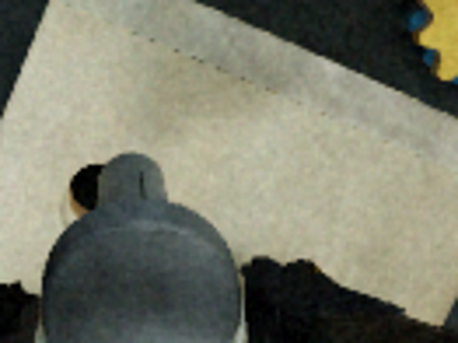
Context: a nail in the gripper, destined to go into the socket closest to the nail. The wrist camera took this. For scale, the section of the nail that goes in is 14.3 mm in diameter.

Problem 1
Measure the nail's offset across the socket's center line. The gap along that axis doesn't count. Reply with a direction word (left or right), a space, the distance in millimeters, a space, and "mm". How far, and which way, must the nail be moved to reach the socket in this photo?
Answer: left 6.9 mm
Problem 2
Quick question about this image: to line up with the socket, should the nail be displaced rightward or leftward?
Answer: It should be displaced leftward.
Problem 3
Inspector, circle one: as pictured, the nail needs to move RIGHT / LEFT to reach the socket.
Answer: Left
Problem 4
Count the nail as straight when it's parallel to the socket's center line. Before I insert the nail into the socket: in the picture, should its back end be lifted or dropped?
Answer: Lifted
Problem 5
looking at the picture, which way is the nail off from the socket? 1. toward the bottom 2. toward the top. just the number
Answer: 2
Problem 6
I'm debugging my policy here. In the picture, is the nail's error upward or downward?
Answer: Upward
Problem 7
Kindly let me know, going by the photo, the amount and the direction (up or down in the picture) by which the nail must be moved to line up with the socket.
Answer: Down, 8.7 mm
